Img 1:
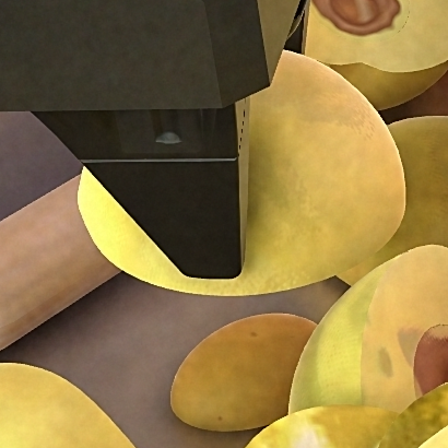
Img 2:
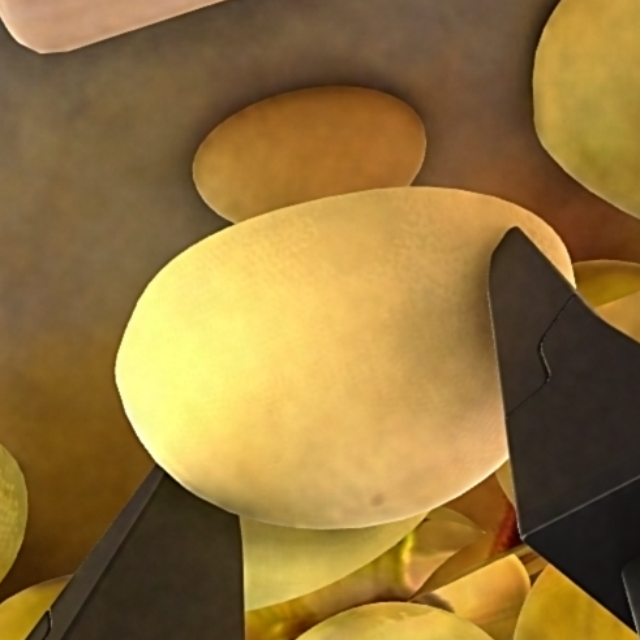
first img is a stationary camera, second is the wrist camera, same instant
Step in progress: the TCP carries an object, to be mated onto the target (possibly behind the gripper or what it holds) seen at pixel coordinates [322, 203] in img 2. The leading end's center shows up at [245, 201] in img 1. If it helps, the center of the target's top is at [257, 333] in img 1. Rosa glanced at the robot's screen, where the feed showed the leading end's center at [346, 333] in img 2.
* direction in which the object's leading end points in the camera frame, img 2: [-0.22, -0.78, 0.58]
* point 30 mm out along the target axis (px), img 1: [260, 210]
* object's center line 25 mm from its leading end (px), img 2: [385, 471]
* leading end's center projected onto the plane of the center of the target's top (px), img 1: [243, 334]
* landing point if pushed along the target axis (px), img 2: [307, 197]
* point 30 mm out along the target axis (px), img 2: [360, 327]
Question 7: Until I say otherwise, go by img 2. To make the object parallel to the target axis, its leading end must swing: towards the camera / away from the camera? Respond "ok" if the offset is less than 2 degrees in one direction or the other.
away
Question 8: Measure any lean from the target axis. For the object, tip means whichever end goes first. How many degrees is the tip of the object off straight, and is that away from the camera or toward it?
5.4°, toward the camera
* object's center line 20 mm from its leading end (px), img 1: [253, 115]
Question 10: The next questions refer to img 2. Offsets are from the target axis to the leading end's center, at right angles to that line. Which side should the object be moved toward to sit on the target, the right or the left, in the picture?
right
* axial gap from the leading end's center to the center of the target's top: 32.4 mm
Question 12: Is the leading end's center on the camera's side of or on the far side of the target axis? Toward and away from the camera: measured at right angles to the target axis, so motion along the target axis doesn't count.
camera's side
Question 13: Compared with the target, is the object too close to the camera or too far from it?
Too close
